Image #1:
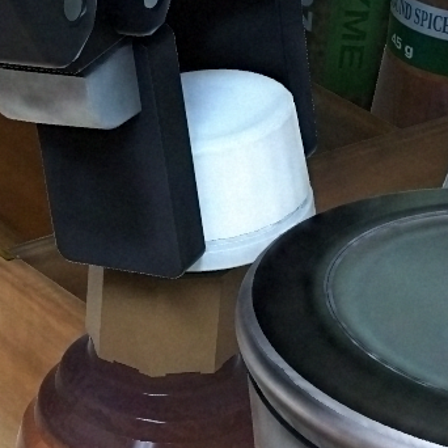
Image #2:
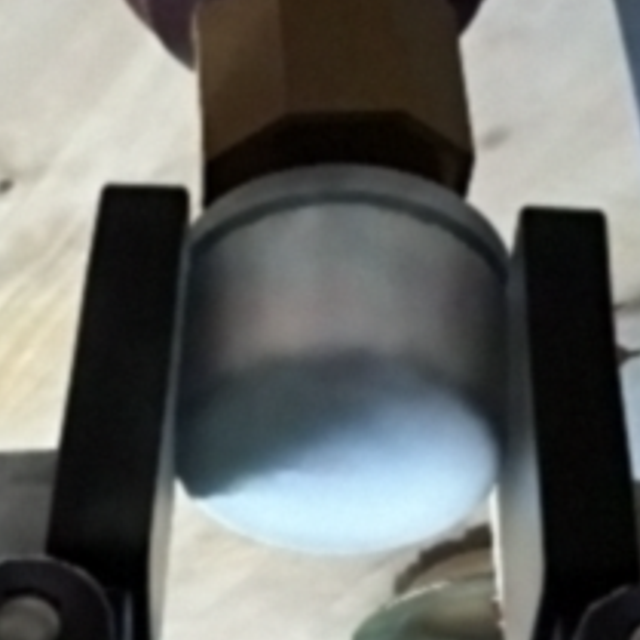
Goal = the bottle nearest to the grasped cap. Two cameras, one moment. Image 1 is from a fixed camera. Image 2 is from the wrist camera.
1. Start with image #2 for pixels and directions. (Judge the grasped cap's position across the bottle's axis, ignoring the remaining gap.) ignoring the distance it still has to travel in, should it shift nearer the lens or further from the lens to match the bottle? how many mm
nearer the lens, 6.7 mm
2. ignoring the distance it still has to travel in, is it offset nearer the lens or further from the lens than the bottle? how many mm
further from the lens, 6.7 mm
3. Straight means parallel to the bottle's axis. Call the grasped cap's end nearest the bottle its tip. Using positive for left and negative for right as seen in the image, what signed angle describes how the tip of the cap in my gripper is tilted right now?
-5°
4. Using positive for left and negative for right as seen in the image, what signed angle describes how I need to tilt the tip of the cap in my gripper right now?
5°
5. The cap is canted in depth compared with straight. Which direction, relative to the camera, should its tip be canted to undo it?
Toward the camera
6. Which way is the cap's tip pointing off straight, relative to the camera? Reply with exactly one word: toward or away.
away
